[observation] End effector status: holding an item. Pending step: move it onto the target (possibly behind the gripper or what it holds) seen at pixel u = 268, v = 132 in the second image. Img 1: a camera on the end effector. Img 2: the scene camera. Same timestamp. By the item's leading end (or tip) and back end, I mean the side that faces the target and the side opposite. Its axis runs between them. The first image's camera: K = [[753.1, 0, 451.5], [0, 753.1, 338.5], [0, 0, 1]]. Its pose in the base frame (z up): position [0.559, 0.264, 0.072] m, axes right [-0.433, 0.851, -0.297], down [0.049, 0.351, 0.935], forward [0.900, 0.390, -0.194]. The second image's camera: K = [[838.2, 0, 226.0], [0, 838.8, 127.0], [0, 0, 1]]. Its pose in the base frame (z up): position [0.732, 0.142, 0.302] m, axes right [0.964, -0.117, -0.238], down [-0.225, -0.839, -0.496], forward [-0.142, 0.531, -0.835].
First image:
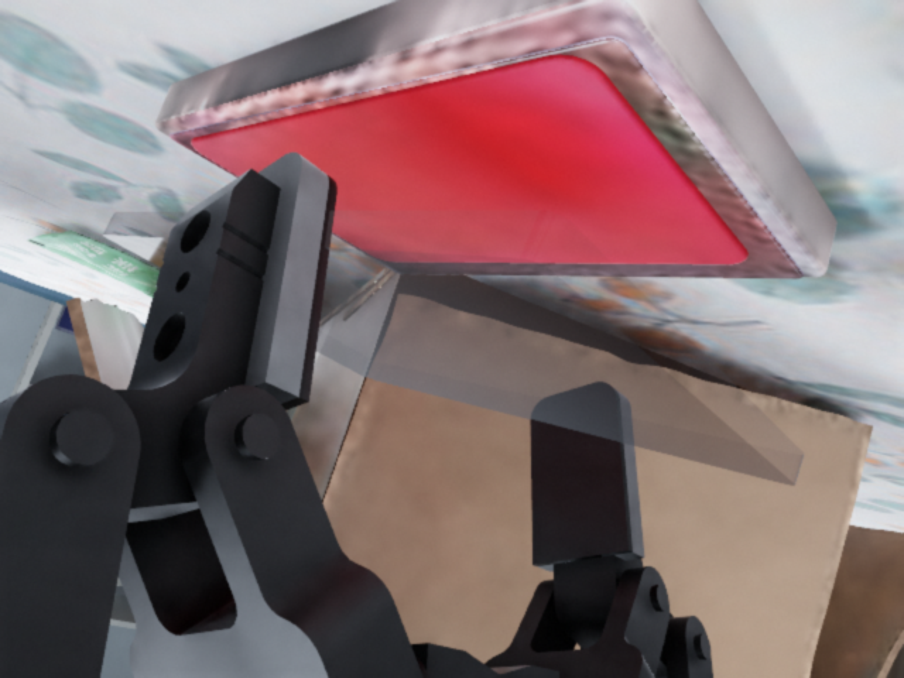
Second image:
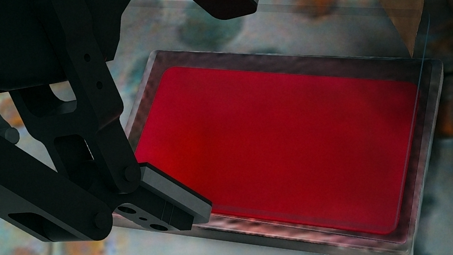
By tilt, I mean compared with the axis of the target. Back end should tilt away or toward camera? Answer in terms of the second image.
away

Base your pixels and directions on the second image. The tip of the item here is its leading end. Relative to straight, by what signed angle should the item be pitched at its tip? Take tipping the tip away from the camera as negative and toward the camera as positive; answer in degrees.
+5°

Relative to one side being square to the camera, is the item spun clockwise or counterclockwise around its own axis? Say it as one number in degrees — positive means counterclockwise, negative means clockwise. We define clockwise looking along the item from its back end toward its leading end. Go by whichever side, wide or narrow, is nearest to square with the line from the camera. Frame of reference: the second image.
-31

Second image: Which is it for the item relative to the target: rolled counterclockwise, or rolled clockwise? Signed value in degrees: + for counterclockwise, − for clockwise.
1

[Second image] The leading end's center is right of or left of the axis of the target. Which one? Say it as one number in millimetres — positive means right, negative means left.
-4.8

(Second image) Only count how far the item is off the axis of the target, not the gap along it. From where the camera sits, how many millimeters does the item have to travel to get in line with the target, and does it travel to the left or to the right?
4.8 mm, to the right

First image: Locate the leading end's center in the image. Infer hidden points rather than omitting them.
[420, 322]

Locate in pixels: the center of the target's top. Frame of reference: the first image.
[458, 208]

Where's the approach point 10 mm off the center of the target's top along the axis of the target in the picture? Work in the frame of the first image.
[444, 251]

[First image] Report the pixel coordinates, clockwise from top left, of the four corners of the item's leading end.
[107, 212], [557, 209], [818, 464], [374, 361]

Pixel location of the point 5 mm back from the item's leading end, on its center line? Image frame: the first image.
[410, 345]

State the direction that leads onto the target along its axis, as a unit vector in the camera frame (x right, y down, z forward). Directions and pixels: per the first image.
[0.30, -0.94, 0.19]

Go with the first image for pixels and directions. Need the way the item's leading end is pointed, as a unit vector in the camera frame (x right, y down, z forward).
[0.37, -0.90, 0.20]

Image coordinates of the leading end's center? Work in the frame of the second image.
[242, 103]

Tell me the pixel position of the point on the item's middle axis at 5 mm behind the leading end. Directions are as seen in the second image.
[240, 97]

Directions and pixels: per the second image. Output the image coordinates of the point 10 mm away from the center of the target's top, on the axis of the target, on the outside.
[263, 119]

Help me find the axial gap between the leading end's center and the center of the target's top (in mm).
27.1 mm

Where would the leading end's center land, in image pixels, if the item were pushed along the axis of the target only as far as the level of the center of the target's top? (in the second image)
[257, 138]

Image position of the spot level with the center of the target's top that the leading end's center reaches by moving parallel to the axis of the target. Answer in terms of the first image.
[460, 200]
